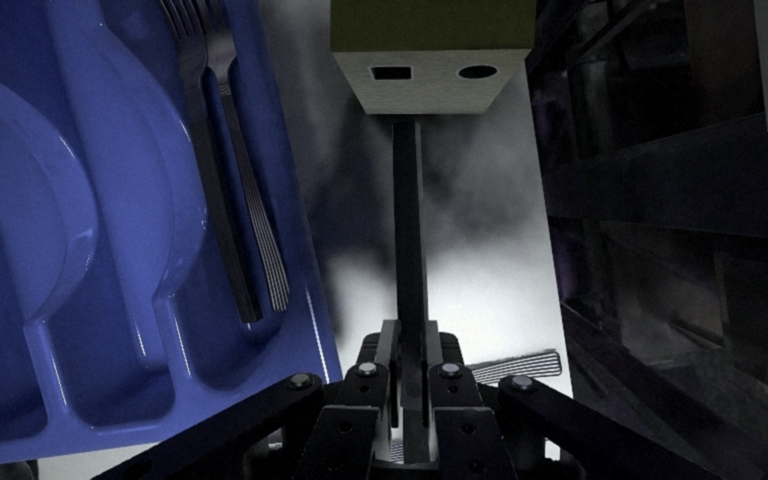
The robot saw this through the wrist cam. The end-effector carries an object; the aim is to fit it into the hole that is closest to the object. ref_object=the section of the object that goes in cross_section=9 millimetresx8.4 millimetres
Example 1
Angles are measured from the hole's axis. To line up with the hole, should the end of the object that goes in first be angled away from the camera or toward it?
away
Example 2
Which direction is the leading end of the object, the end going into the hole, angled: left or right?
left
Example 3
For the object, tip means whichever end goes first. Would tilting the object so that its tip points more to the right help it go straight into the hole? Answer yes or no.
yes
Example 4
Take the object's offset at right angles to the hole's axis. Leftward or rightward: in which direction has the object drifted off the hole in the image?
Rightward
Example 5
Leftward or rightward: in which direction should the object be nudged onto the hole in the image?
Leftward
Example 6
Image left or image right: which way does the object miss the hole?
Image right
